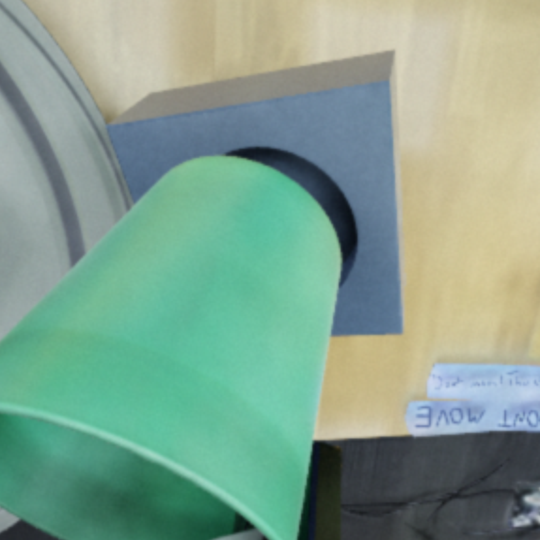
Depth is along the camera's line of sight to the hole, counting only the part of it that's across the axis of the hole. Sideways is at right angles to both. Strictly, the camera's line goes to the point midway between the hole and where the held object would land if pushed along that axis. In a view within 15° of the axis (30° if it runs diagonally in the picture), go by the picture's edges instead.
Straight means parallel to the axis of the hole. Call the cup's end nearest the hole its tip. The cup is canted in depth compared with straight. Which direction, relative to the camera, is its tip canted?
Toward the camera

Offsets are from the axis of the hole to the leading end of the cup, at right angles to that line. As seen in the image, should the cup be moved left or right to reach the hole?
Right

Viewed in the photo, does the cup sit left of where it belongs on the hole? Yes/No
Yes

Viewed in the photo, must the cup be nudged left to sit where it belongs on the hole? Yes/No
No

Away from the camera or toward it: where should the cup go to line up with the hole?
Away from it

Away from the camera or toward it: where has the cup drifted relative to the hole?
Toward it
